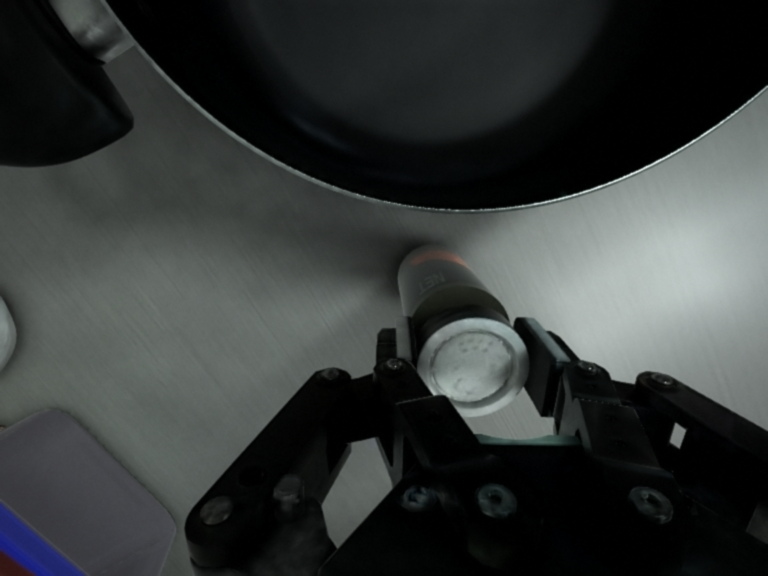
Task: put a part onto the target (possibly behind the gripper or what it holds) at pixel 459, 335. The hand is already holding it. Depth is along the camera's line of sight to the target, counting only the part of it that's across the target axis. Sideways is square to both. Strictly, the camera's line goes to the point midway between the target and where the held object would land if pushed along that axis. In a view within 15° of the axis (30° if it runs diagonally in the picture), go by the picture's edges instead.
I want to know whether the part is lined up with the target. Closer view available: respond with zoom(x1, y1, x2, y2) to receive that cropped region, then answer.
zoom(320, 190, 550, 420)
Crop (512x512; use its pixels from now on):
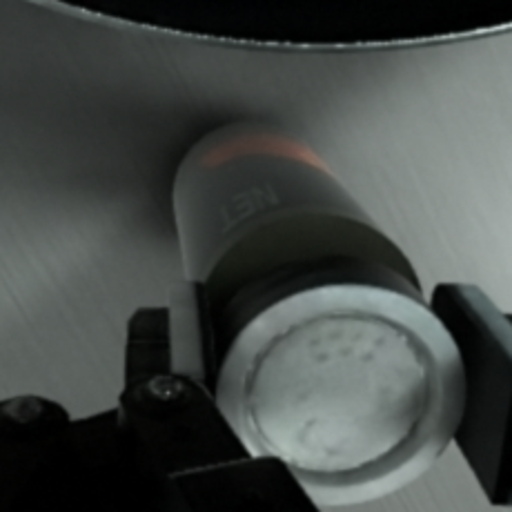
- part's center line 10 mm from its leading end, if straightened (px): (335, 389)
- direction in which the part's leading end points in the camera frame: [-0.01, -0.35, 0.94]
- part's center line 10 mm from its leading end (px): (335, 393)

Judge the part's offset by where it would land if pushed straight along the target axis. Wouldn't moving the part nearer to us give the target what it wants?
Yes

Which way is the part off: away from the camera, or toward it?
away
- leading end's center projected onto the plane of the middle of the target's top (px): (317, 349)
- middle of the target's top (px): (310, 323)

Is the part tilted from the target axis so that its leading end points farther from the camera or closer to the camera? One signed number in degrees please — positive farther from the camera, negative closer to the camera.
-3.8

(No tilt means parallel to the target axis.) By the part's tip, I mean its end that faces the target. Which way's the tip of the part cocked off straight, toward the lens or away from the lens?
Toward
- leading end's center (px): (323, 362)
